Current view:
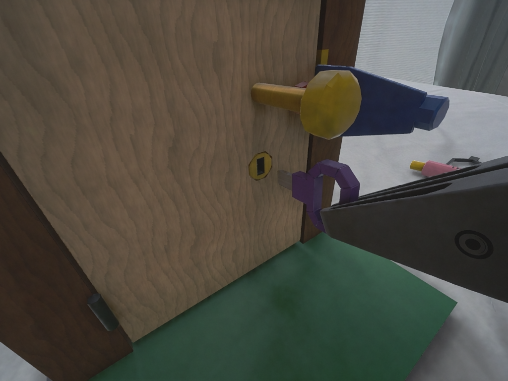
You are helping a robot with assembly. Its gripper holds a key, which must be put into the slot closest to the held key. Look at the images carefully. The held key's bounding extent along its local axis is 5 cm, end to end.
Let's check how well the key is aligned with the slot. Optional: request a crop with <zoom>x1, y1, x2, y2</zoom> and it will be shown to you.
<zoom>230, 120, 330, 220</zoom>
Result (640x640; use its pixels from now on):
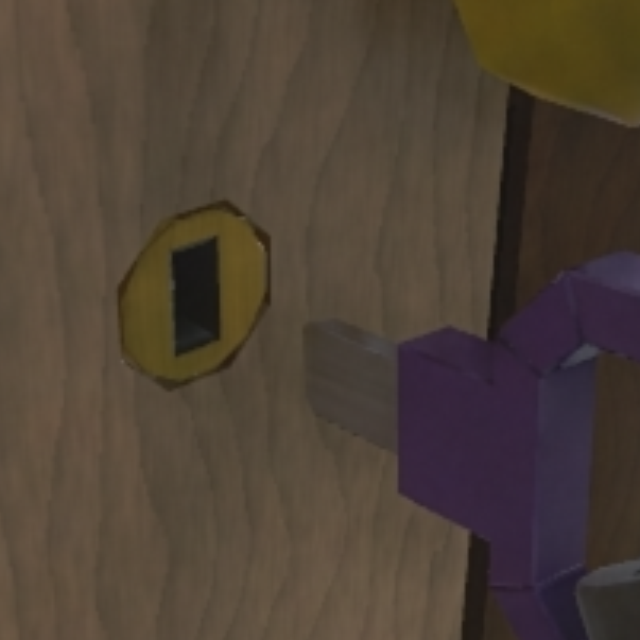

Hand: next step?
Swing the key's tail end 4° down in the image and 6° farther from the camera, pivoting on its leading end. Then slide it straight in.
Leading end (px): (308, 359)
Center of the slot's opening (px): (195, 296)
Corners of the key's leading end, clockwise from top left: (297, 320), (317, 314), (320, 397), (300, 404)
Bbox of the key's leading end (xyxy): [297, 314, 320, 404]
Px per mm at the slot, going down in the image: 10.0
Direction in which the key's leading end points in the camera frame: [-0.54, -0.33, 0.77]
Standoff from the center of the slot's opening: 17 mm
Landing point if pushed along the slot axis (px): (198, 294)
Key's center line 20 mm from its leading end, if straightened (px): (466, 452)
